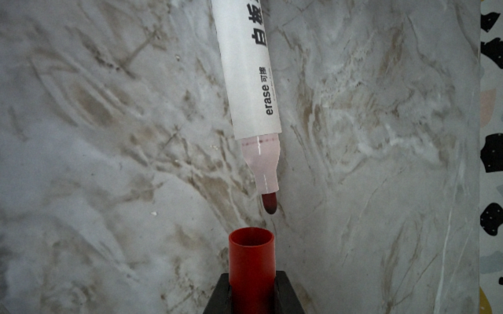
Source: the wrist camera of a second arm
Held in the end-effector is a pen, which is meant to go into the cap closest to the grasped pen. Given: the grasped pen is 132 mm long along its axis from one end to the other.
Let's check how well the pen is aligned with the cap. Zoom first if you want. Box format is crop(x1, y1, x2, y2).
crop(190, 150, 340, 300)
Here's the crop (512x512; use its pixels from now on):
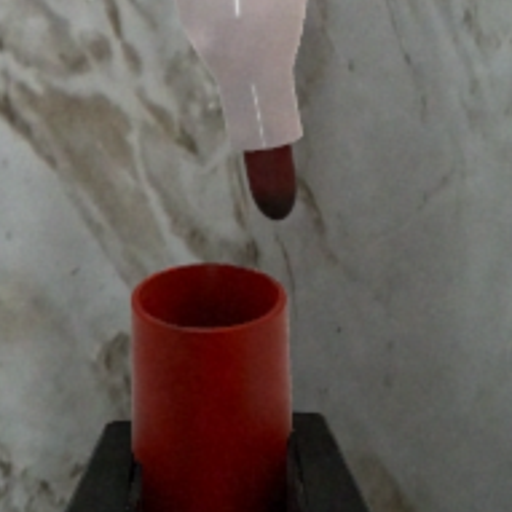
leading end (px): (279, 220)
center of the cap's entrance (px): (208, 294)
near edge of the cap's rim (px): (206, 327)
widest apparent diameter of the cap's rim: 135 px
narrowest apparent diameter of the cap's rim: 61 px
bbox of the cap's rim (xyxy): [141, 266, 276, 327]
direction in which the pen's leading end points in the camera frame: [0.17, 0.98, 0.05]

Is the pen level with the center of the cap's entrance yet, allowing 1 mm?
no
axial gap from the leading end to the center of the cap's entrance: 0.74 cm
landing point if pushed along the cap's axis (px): (279, 291)
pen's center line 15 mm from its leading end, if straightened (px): (278, 70)

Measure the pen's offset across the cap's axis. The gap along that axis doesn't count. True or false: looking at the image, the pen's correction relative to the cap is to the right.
False

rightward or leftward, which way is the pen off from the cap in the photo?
rightward

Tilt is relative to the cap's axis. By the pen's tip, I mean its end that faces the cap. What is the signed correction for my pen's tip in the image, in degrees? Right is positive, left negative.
-9.2°

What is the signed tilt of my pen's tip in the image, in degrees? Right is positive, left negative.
9.2°
